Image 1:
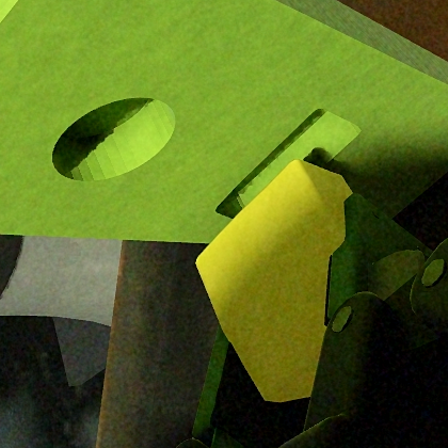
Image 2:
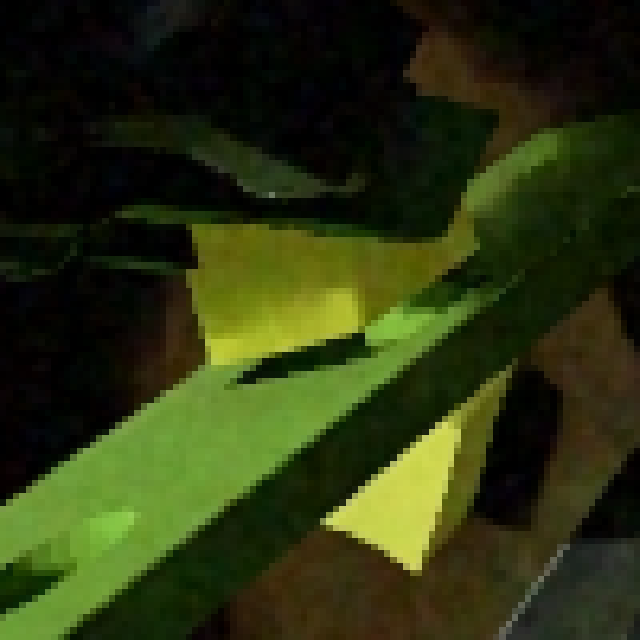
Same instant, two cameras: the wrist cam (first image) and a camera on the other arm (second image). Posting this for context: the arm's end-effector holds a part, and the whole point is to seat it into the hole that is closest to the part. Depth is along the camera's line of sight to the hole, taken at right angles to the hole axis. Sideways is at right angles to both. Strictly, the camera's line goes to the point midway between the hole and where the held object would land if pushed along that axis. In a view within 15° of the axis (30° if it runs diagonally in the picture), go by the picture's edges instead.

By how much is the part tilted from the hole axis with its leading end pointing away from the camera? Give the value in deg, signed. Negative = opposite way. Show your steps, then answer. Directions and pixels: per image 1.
Leading end at (264, 219)
20 mm back along its center line: (306, 295)
If it were straight, that would be at (307, 297)
The difference has a component of 1.7 px nearer to the camera
At about 1.44 px/mm, that's 1.7 / 1.44 = 1.2 mm
Its back end leans asin(1.2 / 20) = 3° that way, so its leading end points further from the camera
So: 3
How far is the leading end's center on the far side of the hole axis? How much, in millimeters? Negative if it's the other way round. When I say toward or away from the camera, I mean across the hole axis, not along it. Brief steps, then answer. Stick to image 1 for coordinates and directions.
Image 1: leading end at (264, 219), hole at (285, 172)
Image 2: leading end at (352, 308), hole at (366, 327)
Let g be the gap along the axis, d the offset away from image 1's camera, and s the offset to the right in image 1
s ≈ -9.4 mm
In image 1 it looks 6.5 mm out along the axis: 0.9 g + 0.43 d + 0.01 s = 6.5
In image 2 it looks -1.3 mm across the axis (right is positive): 0.99 d - 0.12 s = -1.3
Solving: g = 8.5 mm, d = -2.5 mm
So: -2.5
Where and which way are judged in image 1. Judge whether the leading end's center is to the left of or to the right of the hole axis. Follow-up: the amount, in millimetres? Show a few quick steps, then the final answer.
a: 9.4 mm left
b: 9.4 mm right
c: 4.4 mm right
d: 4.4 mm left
Leading end at (264, 219), hole at (285, 172)
Gap along the axis ≈ 8.5 mm
Pushed straight in, it lands at (247, 188)
Its miss has a component of 41.0 px to the left
Scale that way ≈ 4.37 px/mm
Offset = 41.0 / 4.37 = 9.4 mm
So: a
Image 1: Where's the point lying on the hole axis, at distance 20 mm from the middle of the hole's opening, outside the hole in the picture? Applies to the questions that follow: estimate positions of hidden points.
(327, 244)
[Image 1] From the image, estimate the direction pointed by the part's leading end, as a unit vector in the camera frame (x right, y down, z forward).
[-0.45, -0.68, 0.58]
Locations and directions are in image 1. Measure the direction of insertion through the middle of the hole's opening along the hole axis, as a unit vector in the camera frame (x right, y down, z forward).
[-0.46, -0.72, 0.53]
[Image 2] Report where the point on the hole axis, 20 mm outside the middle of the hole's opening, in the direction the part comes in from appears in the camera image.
(348, 235)
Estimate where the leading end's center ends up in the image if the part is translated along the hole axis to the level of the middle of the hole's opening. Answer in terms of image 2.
(359, 348)
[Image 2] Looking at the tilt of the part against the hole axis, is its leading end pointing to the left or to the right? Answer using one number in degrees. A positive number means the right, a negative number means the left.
3
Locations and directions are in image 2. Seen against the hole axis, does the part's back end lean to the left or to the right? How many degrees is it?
Left, 3 degrees
